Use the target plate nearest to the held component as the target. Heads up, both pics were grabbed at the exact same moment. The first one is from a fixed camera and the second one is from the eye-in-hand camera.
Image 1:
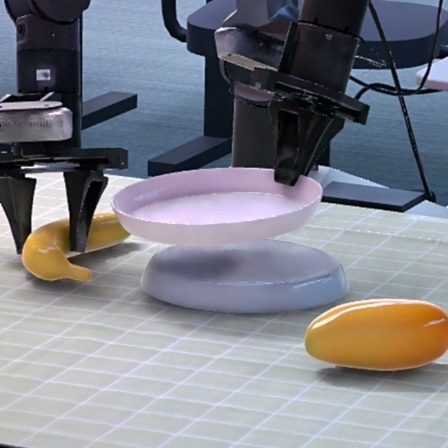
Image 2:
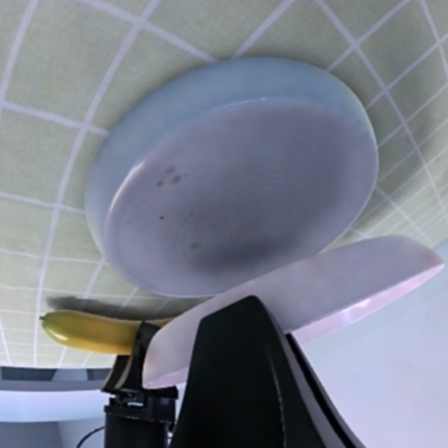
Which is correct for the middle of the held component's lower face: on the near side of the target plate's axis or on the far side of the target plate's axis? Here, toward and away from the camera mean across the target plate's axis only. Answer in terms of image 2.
far side
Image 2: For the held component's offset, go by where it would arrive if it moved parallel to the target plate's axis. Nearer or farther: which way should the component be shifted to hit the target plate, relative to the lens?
Nearer
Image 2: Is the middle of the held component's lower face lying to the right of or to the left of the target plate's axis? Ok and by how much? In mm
right, 0.2 mm
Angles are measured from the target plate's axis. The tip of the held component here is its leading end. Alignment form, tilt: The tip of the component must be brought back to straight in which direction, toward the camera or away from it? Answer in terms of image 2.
The tip must be brought back 4° away from the camera.
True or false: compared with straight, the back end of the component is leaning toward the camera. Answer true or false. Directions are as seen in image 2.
false
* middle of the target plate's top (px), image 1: [245, 259]
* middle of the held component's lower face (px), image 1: [218, 219]
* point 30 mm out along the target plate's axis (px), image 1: [246, 227]
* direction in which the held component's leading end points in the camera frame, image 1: [0.04, 0.95, 0.30]
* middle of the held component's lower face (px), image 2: [287, 307]
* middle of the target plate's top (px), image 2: [254, 232]
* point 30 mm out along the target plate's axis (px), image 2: [273, 277]
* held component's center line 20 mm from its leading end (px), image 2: [299, 337]
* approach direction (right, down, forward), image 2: [-0.34, -0.80, 0.49]
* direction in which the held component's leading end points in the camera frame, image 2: [-0.34, -0.84, 0.42]
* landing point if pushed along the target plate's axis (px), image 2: [264, 253]
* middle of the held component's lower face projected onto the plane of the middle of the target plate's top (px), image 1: [217, 264]
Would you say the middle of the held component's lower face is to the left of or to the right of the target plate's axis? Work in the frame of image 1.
left
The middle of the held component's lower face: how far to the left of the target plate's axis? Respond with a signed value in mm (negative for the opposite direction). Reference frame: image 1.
24.7
